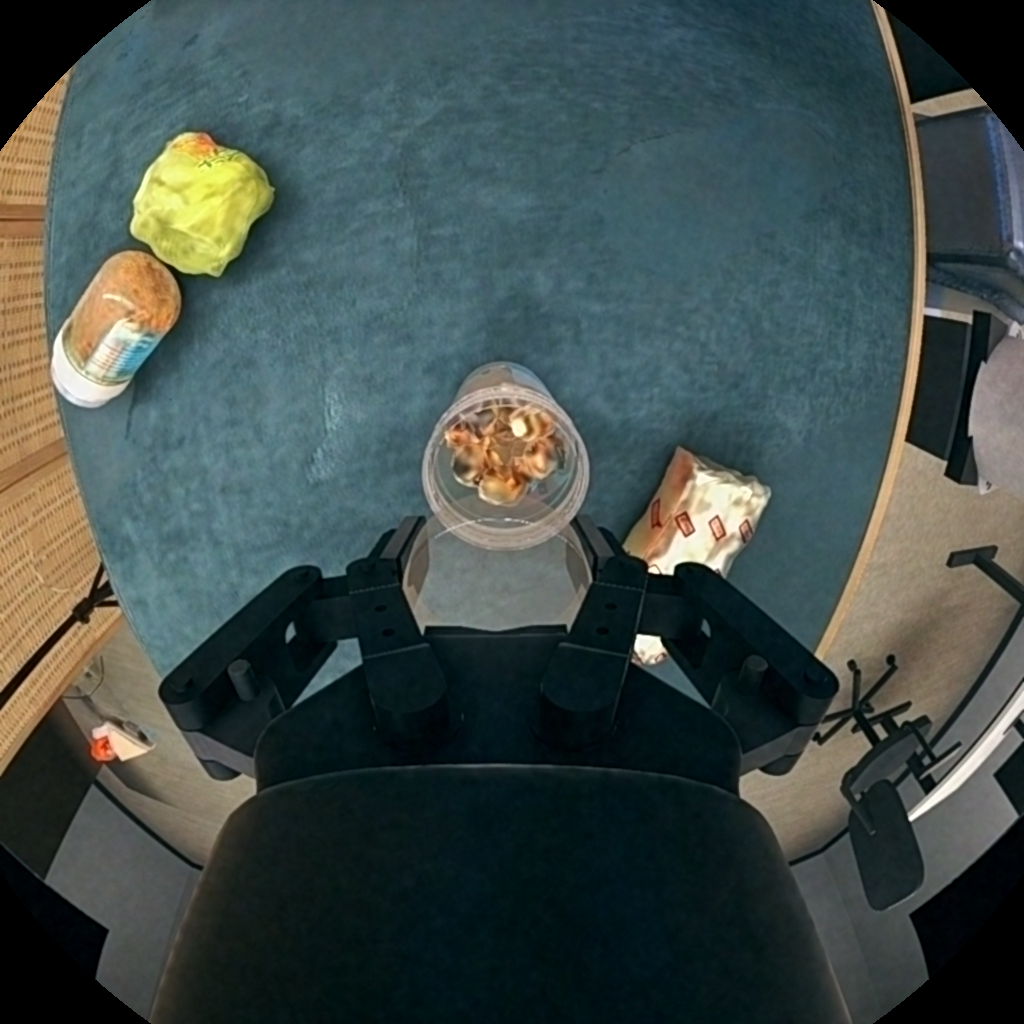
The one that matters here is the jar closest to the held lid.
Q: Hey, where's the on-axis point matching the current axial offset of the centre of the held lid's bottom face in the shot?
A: (507, 501)
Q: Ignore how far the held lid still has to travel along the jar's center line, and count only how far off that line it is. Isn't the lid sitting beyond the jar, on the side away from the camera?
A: Yes
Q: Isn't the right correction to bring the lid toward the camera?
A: Yes
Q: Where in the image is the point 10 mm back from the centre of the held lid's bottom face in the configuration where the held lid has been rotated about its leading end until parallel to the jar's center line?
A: (497, 591)
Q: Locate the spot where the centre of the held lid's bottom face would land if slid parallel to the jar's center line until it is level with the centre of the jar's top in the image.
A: (497, 543)
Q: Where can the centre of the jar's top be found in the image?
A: (506, 478)
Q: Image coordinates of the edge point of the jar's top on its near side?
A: (504, 393)
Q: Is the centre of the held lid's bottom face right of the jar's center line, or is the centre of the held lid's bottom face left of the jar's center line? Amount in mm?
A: 4 mm left
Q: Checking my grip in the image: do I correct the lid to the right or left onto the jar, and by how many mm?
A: Right, 4 mm
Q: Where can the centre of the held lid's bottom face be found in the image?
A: (497, 572)
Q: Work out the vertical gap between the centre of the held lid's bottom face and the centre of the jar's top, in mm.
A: 19
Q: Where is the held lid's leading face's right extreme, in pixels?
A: (584, 569)
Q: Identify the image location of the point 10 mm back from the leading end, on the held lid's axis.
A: (497, 592)
